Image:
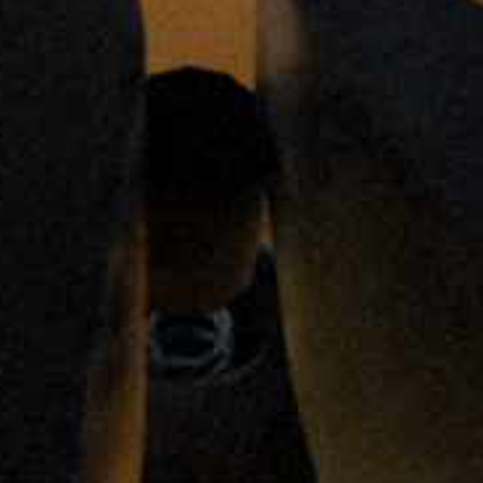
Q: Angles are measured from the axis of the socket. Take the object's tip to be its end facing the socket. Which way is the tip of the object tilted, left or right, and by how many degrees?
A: Left, 4 degrees
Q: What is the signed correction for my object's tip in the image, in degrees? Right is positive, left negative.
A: 4°
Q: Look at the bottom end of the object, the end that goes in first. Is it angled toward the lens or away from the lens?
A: away
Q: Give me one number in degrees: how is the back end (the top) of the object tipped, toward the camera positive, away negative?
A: +11°
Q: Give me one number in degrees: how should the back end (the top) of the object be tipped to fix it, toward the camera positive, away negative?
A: -11°
